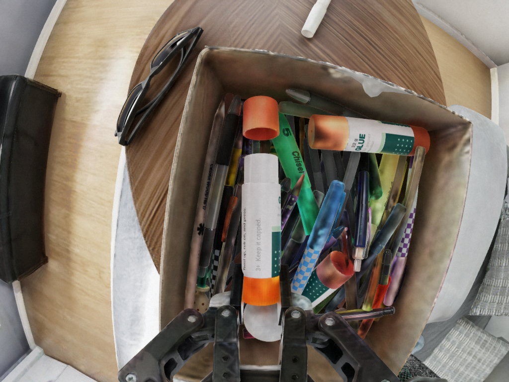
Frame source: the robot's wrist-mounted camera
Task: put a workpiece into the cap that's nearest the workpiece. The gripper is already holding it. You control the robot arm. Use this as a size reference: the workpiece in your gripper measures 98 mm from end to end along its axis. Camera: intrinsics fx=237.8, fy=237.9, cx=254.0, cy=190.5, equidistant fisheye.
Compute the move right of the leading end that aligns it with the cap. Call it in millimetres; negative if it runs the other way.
+0.2
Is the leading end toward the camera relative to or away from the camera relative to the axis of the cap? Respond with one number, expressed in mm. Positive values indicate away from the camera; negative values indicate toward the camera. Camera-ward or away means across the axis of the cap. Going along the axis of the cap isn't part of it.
-0.2
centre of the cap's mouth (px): (261, 134)
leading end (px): (261, 157)
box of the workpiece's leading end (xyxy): [244, 153, 277, 162]
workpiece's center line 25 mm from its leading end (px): (261, 193)
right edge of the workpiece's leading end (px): (277, 157)
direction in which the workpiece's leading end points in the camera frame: [0.00, -0.99, 0.13]
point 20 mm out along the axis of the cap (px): (261, 160)
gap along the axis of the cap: 17.9 mm
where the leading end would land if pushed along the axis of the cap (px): (260, 134)
